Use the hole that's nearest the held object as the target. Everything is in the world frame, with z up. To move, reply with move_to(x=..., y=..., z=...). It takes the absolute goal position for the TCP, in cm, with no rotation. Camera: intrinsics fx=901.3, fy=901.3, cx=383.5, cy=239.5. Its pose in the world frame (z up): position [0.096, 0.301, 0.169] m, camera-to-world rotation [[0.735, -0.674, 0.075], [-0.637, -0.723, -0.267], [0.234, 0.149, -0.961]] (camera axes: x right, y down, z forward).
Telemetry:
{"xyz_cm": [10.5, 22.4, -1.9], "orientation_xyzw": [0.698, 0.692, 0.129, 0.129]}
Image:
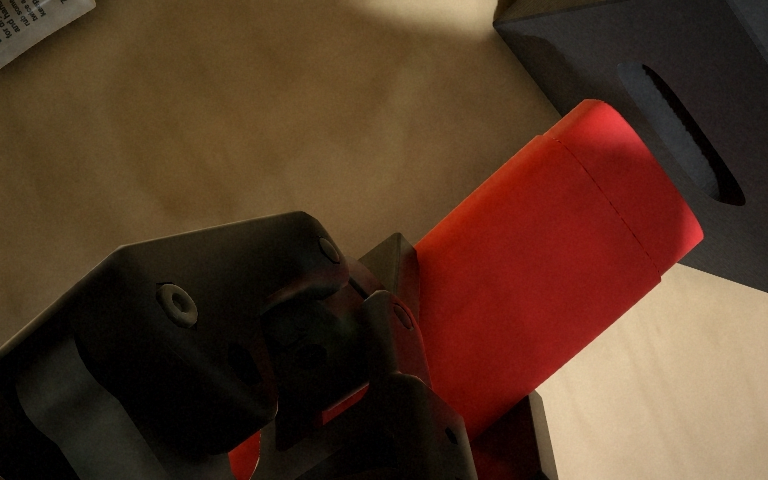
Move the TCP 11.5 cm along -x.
move_to(x=-1.0, y=22.4, z=-1.9)
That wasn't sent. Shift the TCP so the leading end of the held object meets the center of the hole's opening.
move_to(x=11.9, y=22.1, z=-2.5)
